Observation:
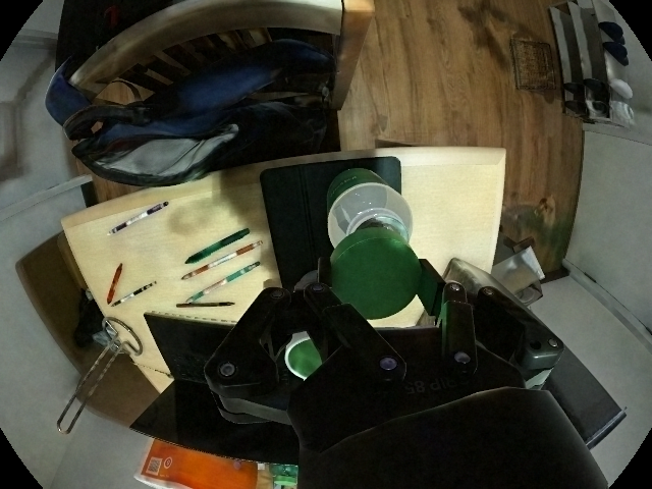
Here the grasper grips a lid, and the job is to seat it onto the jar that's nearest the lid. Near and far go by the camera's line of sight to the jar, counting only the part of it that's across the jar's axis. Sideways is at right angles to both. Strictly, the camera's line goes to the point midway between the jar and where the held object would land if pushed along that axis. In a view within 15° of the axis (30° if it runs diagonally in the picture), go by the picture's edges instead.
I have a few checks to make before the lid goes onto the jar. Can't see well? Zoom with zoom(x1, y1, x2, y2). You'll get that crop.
zoom(310, 180, 450, 320)
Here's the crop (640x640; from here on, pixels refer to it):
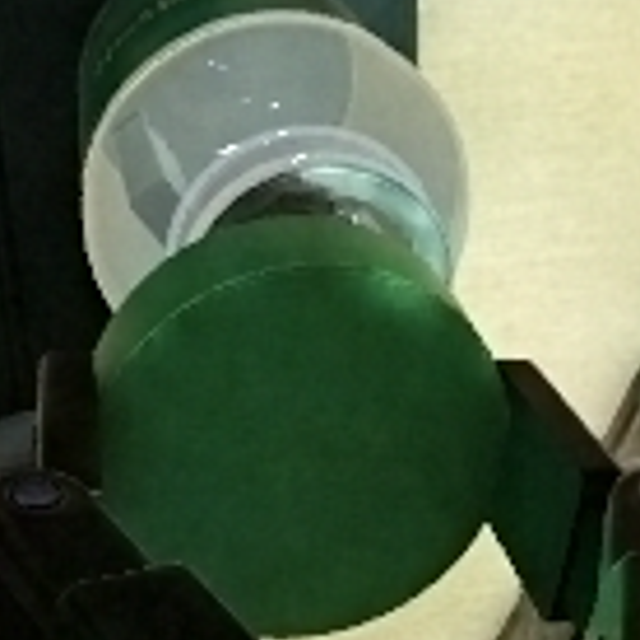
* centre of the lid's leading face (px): (285, 408)
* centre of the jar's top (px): (321, 298)
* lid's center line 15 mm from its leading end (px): (302, 458)
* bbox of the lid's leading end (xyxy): [84, 214, 478, 574]
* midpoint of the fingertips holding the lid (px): (291, 397)
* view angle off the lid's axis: 29 deg
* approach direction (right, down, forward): [-0.01, -0.42, 0.91]
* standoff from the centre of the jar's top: 32.8 mm
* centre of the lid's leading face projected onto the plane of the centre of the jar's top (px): (253, 311)
